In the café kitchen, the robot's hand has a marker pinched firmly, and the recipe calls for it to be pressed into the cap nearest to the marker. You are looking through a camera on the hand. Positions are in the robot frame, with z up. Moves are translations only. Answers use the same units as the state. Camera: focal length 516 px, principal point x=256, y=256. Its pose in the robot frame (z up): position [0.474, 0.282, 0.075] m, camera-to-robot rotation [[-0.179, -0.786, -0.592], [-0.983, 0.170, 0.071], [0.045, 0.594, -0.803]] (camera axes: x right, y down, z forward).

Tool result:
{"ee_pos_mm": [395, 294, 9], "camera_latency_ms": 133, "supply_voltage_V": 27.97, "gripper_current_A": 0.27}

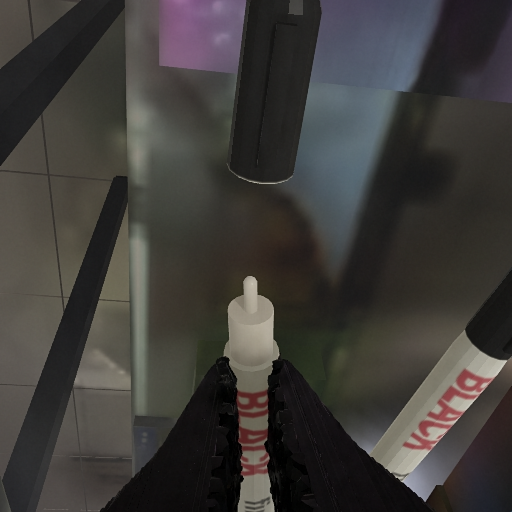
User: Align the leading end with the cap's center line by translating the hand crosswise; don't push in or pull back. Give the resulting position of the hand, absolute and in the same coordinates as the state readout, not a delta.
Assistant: [395, 294, -1]
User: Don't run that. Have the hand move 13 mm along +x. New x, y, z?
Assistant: [408, 294, 9]
